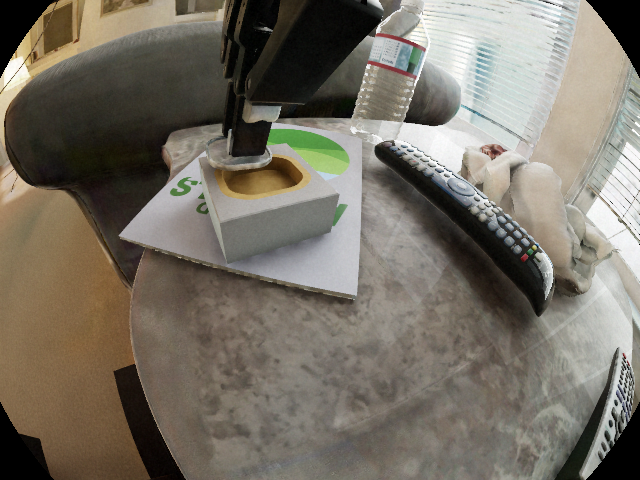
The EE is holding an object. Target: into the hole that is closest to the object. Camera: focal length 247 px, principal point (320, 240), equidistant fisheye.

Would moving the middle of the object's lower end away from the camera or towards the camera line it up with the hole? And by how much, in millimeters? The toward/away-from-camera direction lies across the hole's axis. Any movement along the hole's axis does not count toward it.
Towards, 14.6 mm
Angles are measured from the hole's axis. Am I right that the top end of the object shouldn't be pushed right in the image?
Yes
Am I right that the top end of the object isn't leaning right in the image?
No
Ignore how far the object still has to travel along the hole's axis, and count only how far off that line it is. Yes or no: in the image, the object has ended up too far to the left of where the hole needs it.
Yes
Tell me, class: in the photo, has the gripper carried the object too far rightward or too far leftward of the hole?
It has carried it too far leftward.
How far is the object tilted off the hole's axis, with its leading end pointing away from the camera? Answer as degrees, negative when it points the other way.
+8.3
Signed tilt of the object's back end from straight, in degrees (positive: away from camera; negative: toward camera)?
-8.3°
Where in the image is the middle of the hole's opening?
(262, 173)
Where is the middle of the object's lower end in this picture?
(238, 153)
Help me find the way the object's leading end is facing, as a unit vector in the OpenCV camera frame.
[-0.32, 0.60, 0.74]
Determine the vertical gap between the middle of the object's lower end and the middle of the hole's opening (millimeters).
6.4 mm
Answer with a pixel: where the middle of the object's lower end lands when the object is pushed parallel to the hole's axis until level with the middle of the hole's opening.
(238, 162)
